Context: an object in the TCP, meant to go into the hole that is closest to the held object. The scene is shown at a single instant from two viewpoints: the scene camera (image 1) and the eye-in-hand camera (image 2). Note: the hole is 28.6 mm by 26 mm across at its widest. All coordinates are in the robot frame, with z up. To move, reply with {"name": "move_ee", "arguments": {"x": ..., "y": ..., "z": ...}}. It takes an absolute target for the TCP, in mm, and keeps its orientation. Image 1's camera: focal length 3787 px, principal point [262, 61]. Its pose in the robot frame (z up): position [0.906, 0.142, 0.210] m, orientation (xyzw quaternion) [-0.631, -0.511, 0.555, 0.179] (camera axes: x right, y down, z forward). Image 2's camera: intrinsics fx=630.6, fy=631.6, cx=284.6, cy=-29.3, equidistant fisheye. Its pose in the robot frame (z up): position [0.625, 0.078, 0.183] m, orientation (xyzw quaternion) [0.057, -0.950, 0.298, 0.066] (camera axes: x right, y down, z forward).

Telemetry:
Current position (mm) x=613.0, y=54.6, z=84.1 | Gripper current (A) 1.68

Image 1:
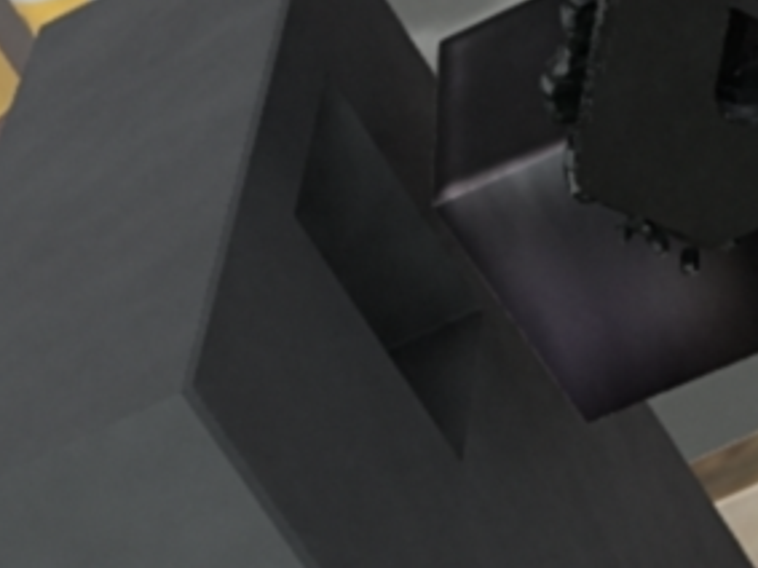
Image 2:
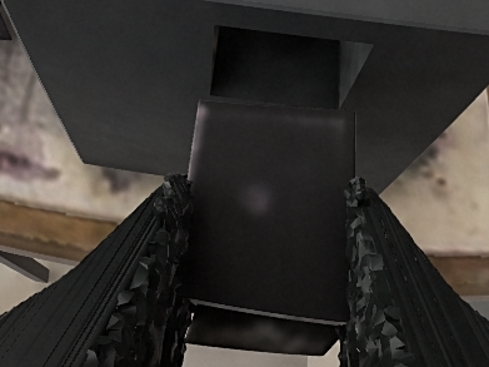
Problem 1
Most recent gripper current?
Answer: 1.68 A
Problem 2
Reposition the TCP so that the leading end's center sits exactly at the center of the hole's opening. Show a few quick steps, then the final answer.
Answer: Now at x=613.0, y=54.6, z=84.1
Move by x=0.1, y=-11.0, z=2.0
x: 613.0 + 0.1 = 613.1
y: 54.6 - 11.0 = 43.6
z: 84.1 + 2.0 = 86.1
=> {"name": "move_ee", "arguments": {"x": 613.1, "y": 43.6, "z": 86.1}}
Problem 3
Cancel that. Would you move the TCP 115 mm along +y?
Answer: {"name": "move_ee", "arguments": {"x": 613.0, "y": 169.6, "z": 84.1}}
